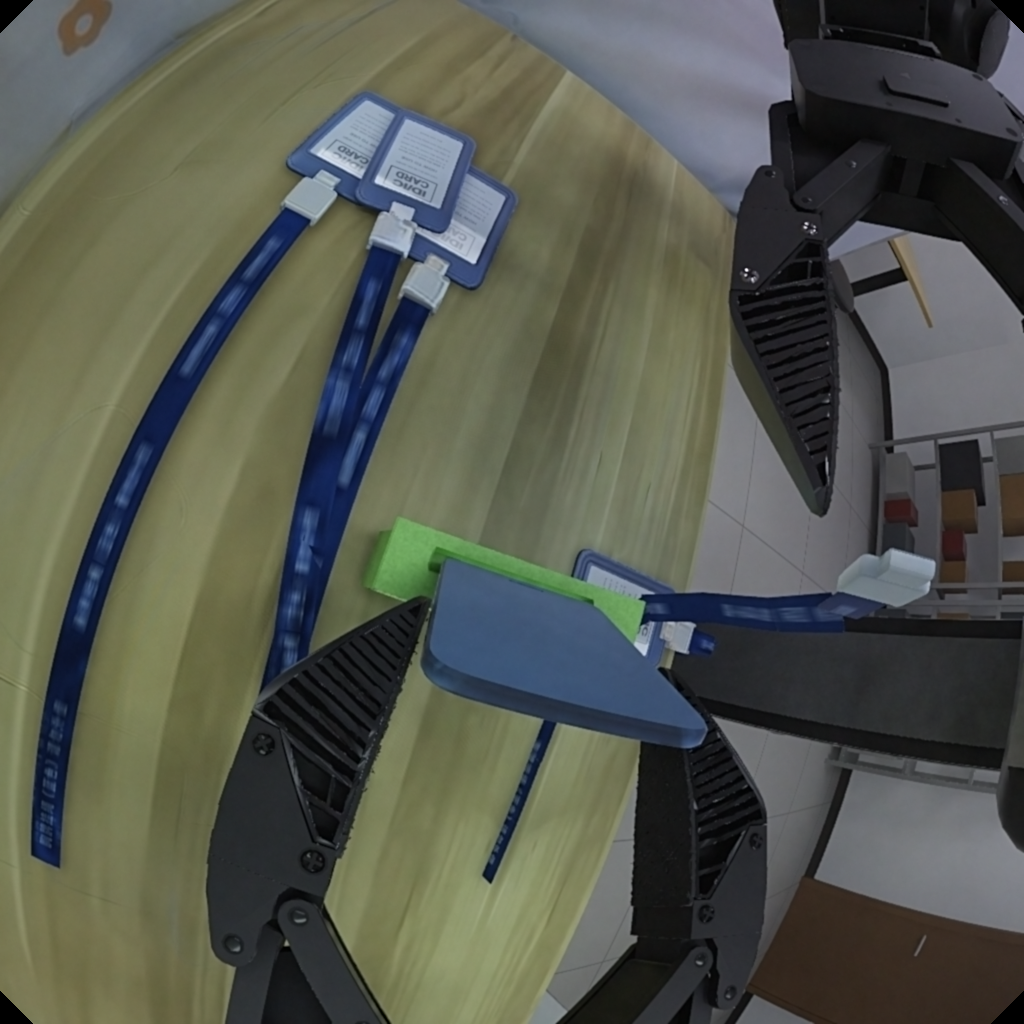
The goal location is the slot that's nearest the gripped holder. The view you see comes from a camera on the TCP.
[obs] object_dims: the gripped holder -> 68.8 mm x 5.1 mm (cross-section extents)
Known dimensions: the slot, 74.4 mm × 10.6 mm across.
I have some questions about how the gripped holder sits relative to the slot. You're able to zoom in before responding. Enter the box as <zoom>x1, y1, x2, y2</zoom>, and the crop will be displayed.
<zoom>250, 330, 710, 790</zoom>
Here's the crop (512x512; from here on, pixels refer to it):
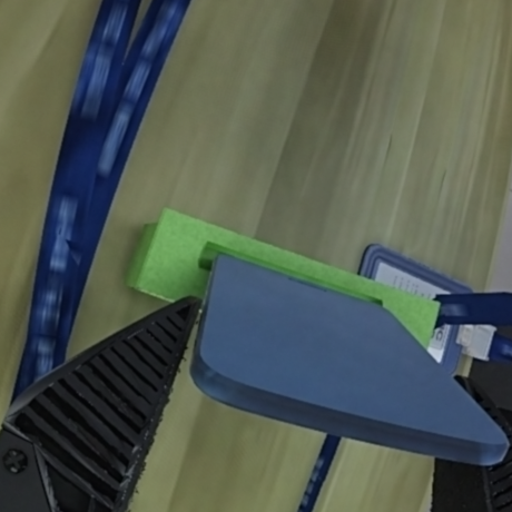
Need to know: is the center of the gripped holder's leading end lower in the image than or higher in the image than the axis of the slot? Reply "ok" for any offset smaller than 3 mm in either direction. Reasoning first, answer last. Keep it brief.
Leading end at (302, 285), slot at (293, 285)
Gap along the axis ≈ 4.2 mm
Pushed straight in, it lands at (299, 286)
Its miss has a component of 1.1 px down in the image
Scale that way ≈ 2.61 px/mm
Offset = 1.1 / 2.61 = 0.4 mm
Answer: ok
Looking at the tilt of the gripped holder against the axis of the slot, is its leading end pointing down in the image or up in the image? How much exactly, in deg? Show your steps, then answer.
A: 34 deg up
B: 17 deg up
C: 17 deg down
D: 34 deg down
Leading end at (302, 285)
50 mm back along its center line: (322, 328)
If it were straight, that would be at (341, 276)
The difference has a component of 51.5 px down in the image
At about 3.5 px/mm, that's 51.5 / 3.5 = 14.7 mm
Its rear end leans asin(14.7 / 50) = 17° that way, so its leading end points up in the image
Answer: B
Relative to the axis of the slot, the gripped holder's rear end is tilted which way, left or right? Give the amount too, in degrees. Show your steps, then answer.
Leading end at (302, 285)
50 mm back along its center line: (322, 328)
If it were straight, that would be at (341, 276)
The difference has a component of 17.3 px left
At about 3.38 px/mm, that's 17.3 / 3.38 = 5.1 mm
Its rear end leans asin(5.1 / 50) = 6° that way, so its leading end points right
Answer: left, 6 deg
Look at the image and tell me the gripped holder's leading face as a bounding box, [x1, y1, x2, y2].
[223, 253, 377, 315]
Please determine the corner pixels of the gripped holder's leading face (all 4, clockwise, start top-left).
(228, 253), (377, 303), (372, 315), (223, 266)
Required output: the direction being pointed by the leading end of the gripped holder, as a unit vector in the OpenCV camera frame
[-0.10, -0.09, 0.99]
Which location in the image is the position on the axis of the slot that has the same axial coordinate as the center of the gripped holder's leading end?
(295, 284)
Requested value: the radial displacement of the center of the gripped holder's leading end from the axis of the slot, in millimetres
2.6 mm
